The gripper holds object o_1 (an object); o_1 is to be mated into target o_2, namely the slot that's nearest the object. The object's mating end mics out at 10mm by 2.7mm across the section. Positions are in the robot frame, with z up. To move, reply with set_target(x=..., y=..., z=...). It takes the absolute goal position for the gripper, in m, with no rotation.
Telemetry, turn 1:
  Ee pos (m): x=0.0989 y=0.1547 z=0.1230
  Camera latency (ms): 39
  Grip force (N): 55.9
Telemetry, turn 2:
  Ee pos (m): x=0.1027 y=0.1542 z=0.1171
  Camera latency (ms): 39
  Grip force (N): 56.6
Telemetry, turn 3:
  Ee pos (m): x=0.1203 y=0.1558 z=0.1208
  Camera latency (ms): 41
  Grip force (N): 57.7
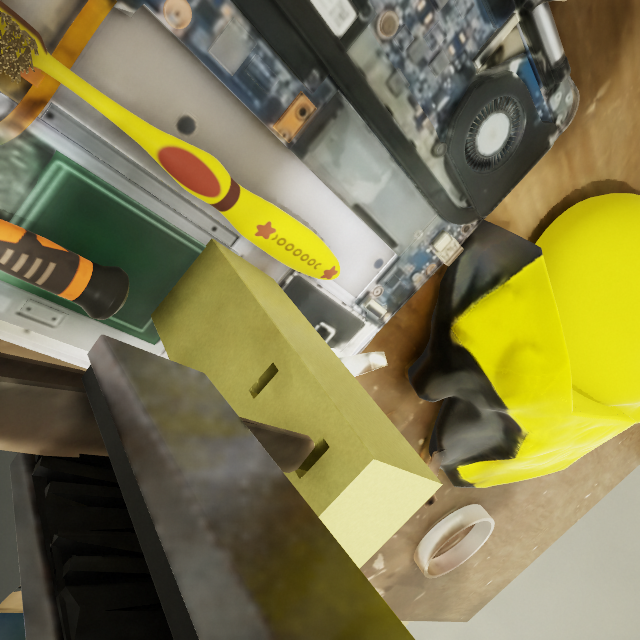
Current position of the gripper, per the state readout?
x=0.1203 y=0.1558 z=0.1208
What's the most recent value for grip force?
57.7 N
